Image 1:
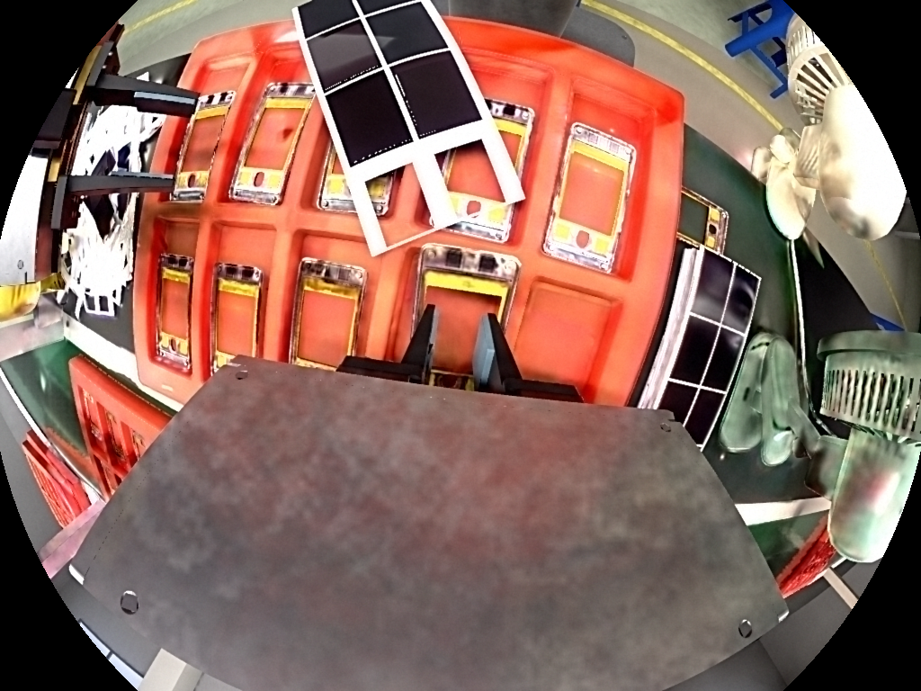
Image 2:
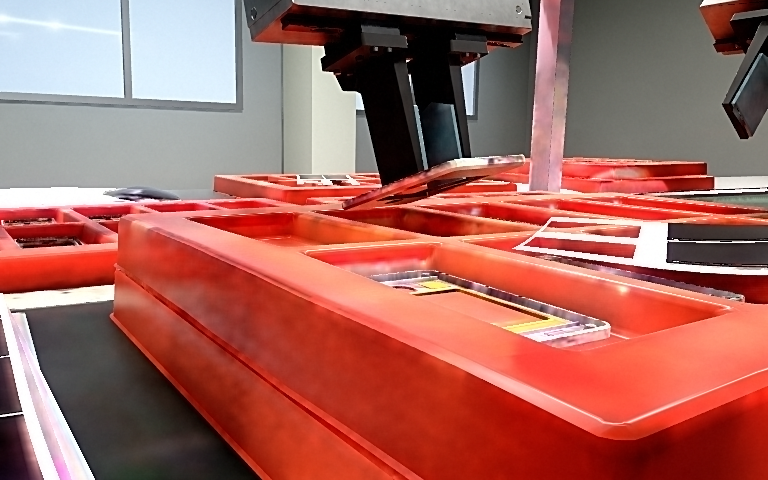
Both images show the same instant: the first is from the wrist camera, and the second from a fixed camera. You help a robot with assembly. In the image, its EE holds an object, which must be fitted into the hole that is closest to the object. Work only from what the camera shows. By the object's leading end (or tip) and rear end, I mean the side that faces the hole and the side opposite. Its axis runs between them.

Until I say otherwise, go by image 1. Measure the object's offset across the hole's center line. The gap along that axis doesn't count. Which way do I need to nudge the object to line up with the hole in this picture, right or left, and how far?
Left, 12.5 mm

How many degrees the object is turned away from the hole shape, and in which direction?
3° counterclockwise

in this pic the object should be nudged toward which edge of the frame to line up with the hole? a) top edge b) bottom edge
b

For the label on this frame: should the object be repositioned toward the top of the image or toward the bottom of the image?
Bottom

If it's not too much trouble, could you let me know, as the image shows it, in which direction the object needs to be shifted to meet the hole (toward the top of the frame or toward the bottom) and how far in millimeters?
Toward the bottom of the frame, 19.4 mm

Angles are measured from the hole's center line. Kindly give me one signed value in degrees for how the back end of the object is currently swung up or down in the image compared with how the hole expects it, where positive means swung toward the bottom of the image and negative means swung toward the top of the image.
+17°

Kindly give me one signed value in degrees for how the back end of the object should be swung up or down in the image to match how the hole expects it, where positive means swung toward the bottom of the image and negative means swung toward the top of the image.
-17°
